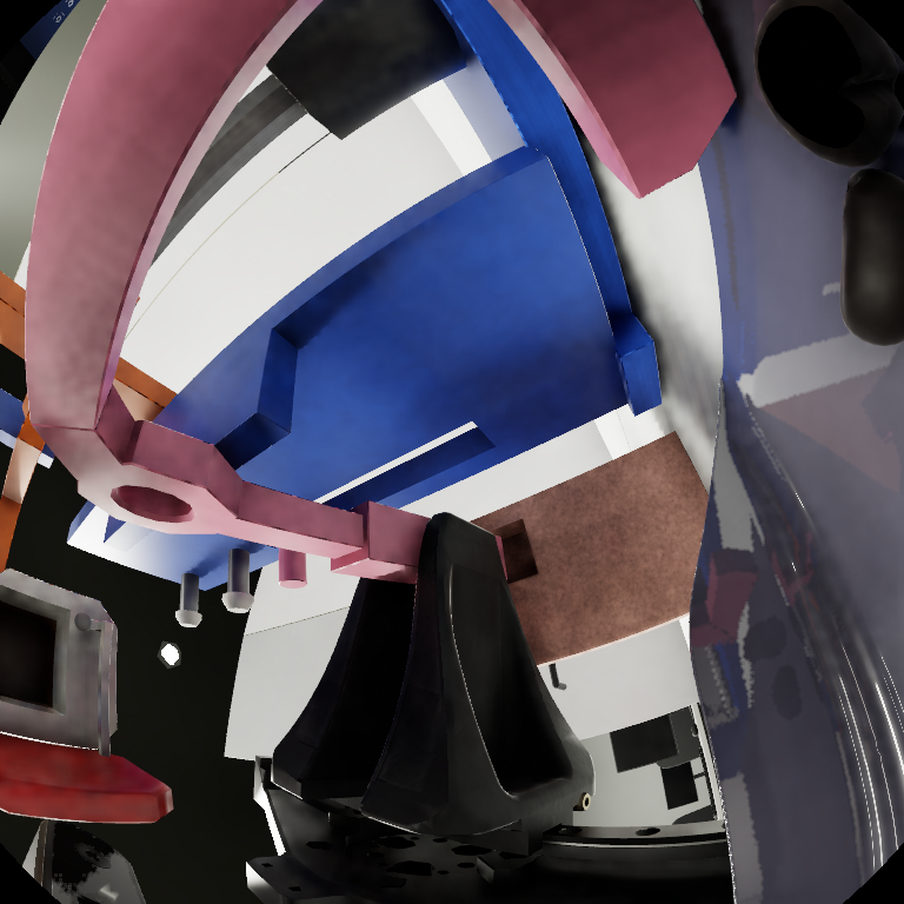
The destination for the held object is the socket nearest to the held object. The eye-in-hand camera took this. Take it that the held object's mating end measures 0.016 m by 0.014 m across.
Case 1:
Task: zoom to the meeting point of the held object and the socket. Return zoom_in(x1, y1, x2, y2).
zoom_in(310, 390, 590, 670)
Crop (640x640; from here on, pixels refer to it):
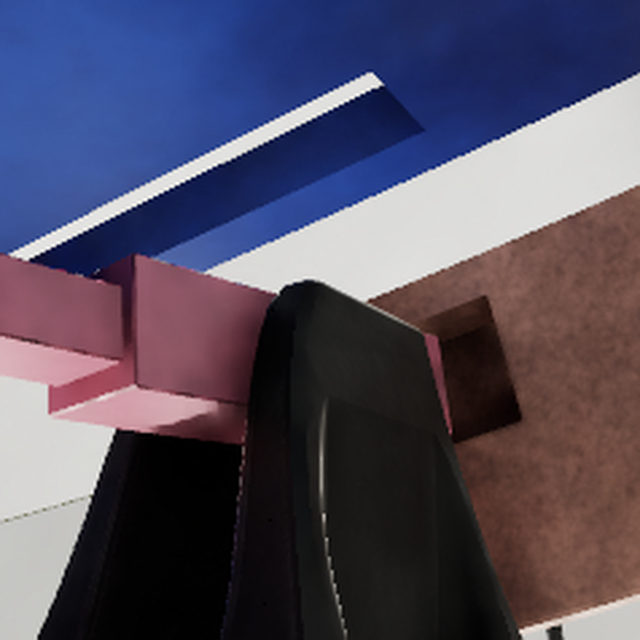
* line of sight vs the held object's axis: 38.2 degrees
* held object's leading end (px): [399, 398]
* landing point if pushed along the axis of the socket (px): [413, 404]
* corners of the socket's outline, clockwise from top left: [356, 345], [486, 294], [523, 420], [383, 467]
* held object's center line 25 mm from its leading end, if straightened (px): [311, 358]
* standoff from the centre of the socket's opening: 4.8 mm
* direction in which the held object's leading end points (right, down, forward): [0.67, 0.30, 0.68]
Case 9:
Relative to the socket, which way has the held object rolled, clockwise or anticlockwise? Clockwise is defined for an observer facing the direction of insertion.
clockwise
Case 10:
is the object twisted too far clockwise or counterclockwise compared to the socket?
clockwise
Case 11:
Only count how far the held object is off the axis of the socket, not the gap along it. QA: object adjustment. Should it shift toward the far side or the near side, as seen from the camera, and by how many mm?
Near side, 1.6 mm
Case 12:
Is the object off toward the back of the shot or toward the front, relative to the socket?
Toward the back
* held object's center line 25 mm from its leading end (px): [273, 375]
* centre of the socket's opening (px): [436, 381]
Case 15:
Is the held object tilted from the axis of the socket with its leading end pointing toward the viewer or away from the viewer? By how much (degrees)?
9.9 degrees toward
